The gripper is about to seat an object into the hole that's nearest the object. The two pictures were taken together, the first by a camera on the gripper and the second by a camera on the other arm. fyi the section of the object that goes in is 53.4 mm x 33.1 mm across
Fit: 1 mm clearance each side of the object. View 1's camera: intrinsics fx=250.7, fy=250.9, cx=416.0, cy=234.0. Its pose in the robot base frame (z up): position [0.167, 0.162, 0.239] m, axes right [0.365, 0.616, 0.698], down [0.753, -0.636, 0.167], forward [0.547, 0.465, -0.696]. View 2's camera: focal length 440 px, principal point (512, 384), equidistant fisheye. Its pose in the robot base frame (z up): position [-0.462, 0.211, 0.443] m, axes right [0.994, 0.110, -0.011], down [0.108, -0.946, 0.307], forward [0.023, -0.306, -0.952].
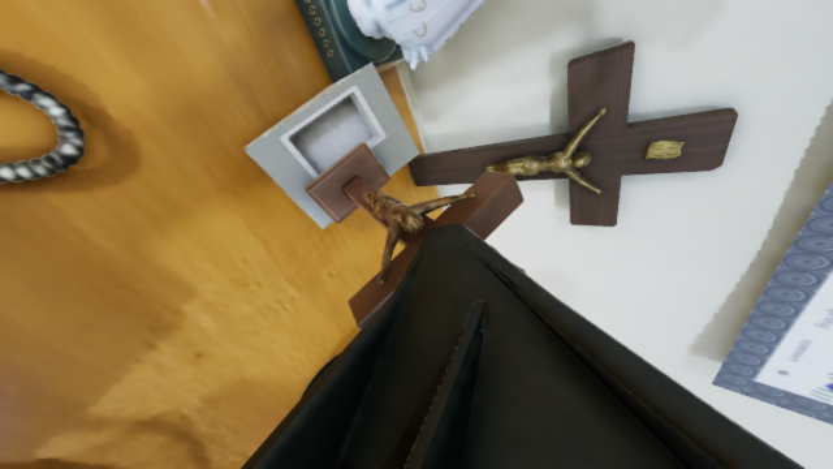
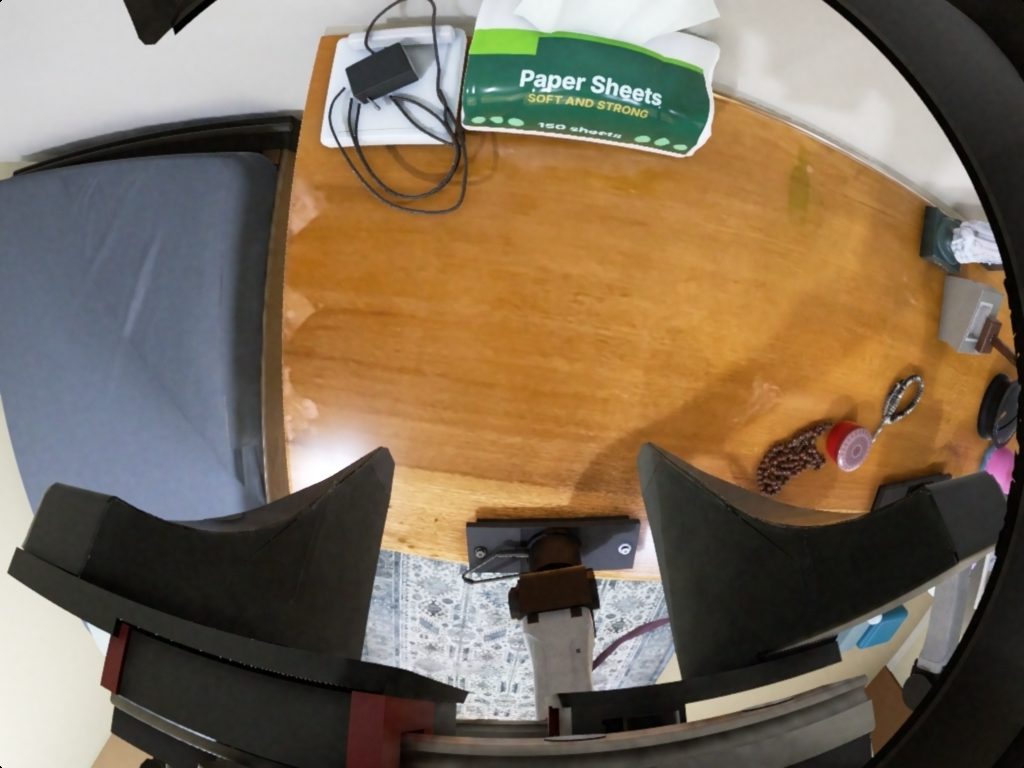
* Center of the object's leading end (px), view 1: (347, 182)
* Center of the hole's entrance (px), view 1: (337, 137)
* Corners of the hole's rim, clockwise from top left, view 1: (286, 137), (353, 91), (381, 136), (322, 180)
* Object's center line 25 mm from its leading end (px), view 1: (355, 187)
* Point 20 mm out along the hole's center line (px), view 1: (343, 138)
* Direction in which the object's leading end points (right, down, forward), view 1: [-0.45, -0.30, 0.84]
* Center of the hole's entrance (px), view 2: (979, 322)
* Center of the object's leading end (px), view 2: (985, 333)
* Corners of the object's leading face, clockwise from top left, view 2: (986, 316), (997, 318), (984, 350), (973, 348)
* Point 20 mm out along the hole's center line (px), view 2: (988, 329)
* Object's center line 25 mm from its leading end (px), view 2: (995, 342)
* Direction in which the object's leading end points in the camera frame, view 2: [0.11, -0.58, 0.81]
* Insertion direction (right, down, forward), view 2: [0.05, -0.60, 0.80]
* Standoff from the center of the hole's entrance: 3.5 mm
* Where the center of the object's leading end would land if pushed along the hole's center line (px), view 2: (984, 332)
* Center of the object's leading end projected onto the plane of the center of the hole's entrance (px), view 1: (346, 181)
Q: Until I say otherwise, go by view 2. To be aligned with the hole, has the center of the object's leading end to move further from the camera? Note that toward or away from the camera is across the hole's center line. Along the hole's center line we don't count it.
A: No
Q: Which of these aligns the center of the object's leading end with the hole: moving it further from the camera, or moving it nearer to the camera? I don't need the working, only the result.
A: Nearer
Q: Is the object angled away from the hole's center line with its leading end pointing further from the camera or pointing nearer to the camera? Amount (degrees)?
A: Further, 4°
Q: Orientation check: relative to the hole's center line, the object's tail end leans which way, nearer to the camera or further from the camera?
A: Nearer
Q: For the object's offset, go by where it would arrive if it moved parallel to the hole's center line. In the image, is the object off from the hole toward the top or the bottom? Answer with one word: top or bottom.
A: bottom
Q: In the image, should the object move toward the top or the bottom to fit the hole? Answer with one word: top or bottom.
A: top
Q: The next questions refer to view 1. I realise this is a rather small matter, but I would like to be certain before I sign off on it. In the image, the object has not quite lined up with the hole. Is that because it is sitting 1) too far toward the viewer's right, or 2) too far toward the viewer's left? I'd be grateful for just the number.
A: 1
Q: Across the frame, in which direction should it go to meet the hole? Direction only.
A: left
